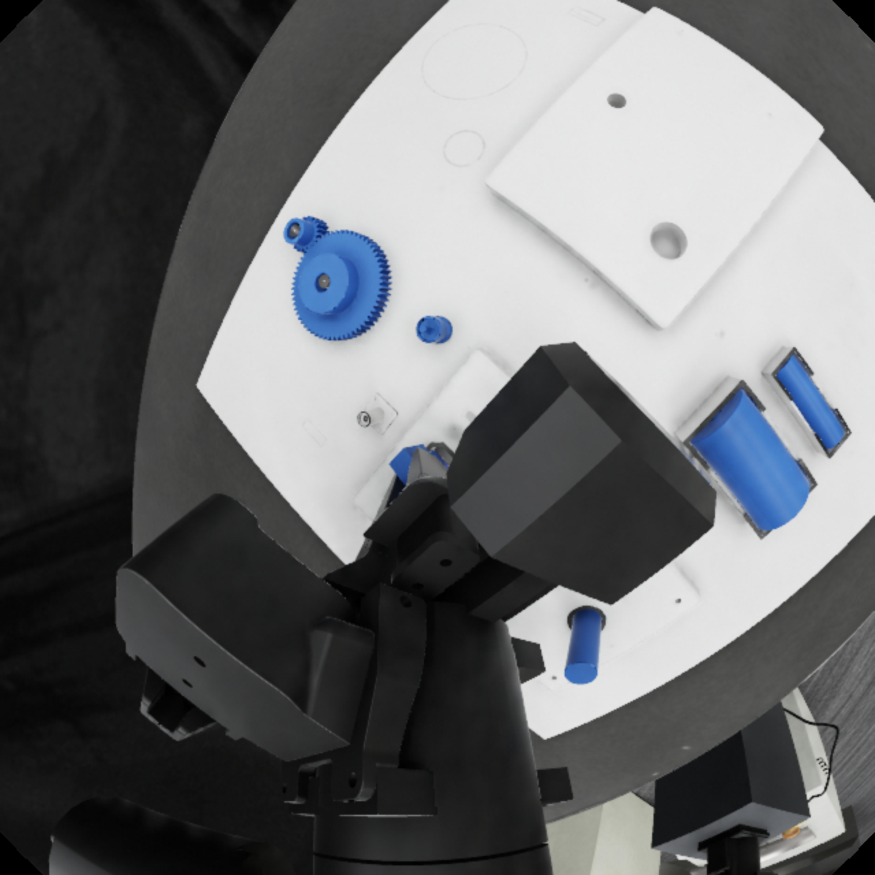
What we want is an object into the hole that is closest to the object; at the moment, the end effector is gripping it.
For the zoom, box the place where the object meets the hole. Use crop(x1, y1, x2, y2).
crop(350, 380, 490, 520)
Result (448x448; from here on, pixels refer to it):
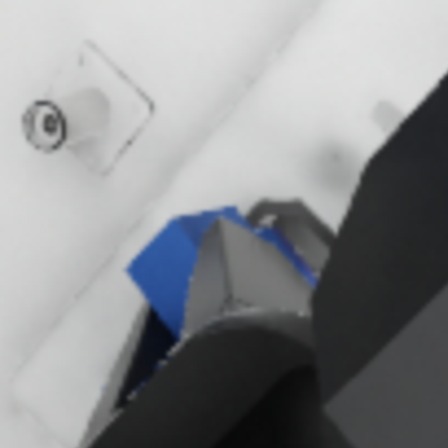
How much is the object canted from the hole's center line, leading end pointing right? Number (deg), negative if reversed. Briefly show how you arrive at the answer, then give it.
Leading end at (285, 272)
10 mm back along its center line: (252, 282)
If it were straight, that would be at (261, 291)
The difference has a component of 9.1 px left
At about 6.2 px/mm, that's 9.1 / 6.2 = 1.5 mm
Its tail end leans asin(1.5 / 10) = 9° that way, so its leading end points right
Answer: 9
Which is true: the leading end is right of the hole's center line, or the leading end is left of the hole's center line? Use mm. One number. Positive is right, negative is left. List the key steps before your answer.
Leading end at (285, 272), hole at (302, 261)
Gap along the axis ≈ 3.5 mm
Pushed straight in, it lands at (294, 266)
Its miss has a component of 8.9 px left
Scale that way ≈ 5.92 px/mm
Offset = 8.9 / 5.92 = 1.5 mm
Answer: -1.5
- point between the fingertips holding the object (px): (210, 281)
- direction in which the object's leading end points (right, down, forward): [0.50, -0.09, 0.86]
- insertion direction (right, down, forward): [0.37, -0.22, 0.90]
